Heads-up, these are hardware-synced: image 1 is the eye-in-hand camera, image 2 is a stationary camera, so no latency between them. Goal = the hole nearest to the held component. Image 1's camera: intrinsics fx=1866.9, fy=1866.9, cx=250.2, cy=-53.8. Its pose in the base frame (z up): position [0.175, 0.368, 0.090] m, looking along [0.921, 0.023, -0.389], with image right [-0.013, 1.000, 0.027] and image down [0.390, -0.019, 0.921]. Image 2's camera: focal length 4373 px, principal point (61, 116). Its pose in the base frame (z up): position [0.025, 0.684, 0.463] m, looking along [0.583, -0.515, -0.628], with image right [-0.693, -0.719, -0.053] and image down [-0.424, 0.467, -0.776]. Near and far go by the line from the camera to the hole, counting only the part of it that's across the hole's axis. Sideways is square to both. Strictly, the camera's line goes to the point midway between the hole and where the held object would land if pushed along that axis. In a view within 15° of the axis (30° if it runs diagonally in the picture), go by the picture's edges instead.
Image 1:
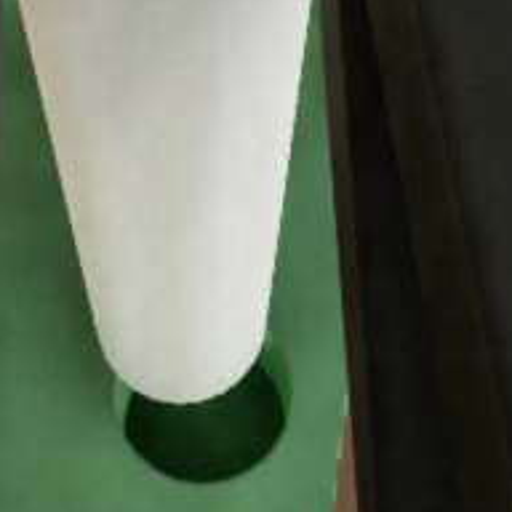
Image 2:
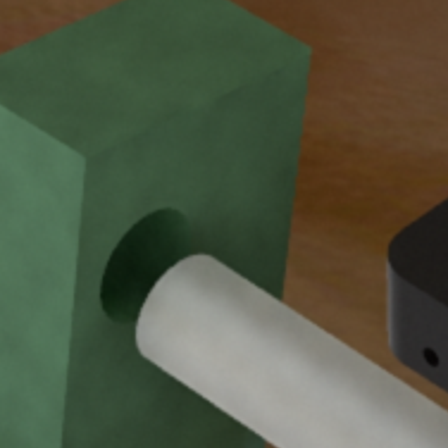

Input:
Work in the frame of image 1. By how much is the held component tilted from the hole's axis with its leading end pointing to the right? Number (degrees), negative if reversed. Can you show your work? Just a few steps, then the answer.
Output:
Leading end at (181, 317)
50 mm back along its center line: (174, 171)
If it were straight, that would be at (167, 183)
The difference has a component of 6.8 px to the right
At about 13.0 px/mm, that's 6.8 / 13.0 = 0.5 mm
Its back end leans asin(0.5 / 50) = 1° that way, so its leading end points to the left
=> -1

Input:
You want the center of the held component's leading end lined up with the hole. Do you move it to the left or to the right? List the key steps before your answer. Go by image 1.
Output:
Leading end at (181, 317), hole at (203, 391)
Gap along the axis ≈ 4.2 mm
Pushed straight in, it lands at (182, 326)
Its miss has a component of 21.4 px to the left
Scale that way ≈ 9.72 px/mm
Offset = 21.4 / 9.72 = 2.2 mm
=> Right

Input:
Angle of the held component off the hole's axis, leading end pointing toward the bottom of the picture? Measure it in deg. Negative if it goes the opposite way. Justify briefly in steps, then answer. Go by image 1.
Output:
Leading end at (181, 317)
50 mm back along its center line: (174, 171)
If it were straight, that would be at (167, 183)
The difference has a component of 11.8 px toward the top of the picture
At about 12.6 px/mm, that's 11.8 / 12.6 = 0.9 mm
Its back end leans asin(0.9 / 50) = 1° that way, so its leading end points toward the bottom of the picture
=> 1

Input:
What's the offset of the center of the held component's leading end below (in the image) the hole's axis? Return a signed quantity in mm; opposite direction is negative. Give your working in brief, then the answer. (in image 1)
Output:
Leading end at (181, 317), hole at (203, 391)
Gap along the axis ≈ 4.2 mm
Pushed straight in, it lands at (182, 326)
Its miss has a component of 64.8 px toward the top of the picture
Scale that way ≈ 9.79 px/mm
Offset = 64.8 / 9.79 = 6.6 mm
=> -6.6

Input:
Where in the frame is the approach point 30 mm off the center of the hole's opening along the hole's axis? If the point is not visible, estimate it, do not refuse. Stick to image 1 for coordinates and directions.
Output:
(199, 332)

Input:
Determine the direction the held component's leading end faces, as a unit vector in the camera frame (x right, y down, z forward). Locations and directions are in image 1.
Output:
[-0.02, 0.41, 0.91]

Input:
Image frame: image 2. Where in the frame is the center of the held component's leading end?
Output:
(179, 307)

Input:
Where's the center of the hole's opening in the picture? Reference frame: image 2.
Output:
(146, 265)

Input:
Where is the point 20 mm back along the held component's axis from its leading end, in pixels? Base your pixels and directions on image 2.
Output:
(279, 374)

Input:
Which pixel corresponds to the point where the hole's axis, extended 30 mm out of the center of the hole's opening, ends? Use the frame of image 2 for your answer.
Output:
(300, 362)

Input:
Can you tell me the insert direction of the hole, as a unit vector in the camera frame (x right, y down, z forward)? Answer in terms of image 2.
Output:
[-0.69, -0.42, 0.58]

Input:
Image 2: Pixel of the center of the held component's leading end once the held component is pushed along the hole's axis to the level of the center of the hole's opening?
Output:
(158, 294)
